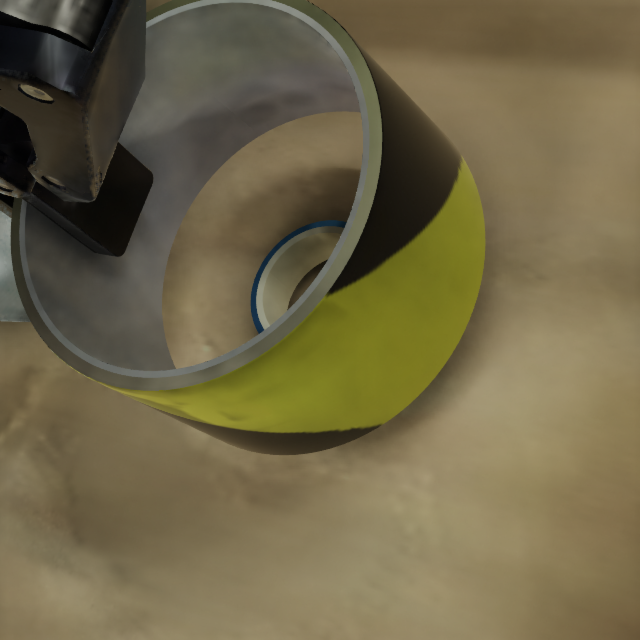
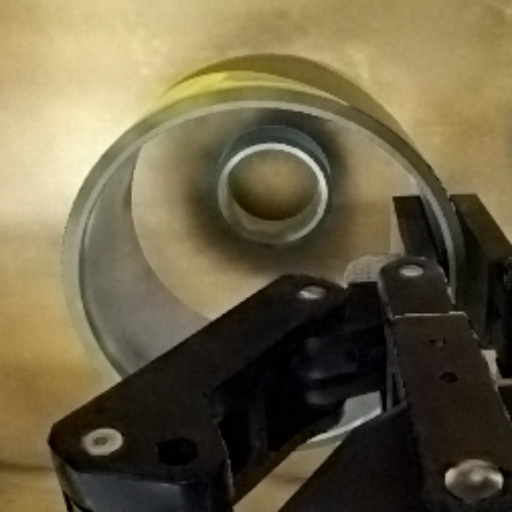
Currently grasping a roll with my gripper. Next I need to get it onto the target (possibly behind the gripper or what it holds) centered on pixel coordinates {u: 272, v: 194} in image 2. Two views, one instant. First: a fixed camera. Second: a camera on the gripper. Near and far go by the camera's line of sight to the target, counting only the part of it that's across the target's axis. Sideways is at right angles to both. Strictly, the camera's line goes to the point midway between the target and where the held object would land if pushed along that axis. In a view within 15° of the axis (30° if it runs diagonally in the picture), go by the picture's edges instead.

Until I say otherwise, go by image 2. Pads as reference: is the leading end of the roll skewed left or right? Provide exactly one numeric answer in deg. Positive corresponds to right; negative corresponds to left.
0
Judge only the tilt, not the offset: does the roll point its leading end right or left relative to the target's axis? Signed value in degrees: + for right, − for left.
1
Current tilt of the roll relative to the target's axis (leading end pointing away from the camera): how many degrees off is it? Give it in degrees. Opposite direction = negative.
5
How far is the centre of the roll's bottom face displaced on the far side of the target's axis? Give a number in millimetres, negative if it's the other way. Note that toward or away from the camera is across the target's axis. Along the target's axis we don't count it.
1.8
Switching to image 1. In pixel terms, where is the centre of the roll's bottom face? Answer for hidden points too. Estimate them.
[307, 269]
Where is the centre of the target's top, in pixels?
[315, 287]
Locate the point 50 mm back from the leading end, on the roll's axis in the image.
[191, 185]
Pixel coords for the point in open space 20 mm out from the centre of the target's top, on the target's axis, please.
[276, 250]
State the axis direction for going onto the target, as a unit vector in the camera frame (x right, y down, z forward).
[0.43, 0.38, 0.82]
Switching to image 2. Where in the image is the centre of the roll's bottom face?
[270, 209]
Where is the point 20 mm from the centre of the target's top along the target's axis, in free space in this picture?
[270, 225]
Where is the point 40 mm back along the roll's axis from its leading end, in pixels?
[264, 268]
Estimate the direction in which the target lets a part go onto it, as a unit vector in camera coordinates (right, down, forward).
[-0.03, -0.25, 0.97]
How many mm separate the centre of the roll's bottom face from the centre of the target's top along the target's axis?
6.3 mm
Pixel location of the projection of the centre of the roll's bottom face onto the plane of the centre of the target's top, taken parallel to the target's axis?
[271, 200]
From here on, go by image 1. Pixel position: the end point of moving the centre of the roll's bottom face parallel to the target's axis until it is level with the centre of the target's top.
[319, 280]
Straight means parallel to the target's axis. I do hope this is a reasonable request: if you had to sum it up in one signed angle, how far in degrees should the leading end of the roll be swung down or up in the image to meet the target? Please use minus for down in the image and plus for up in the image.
-4°
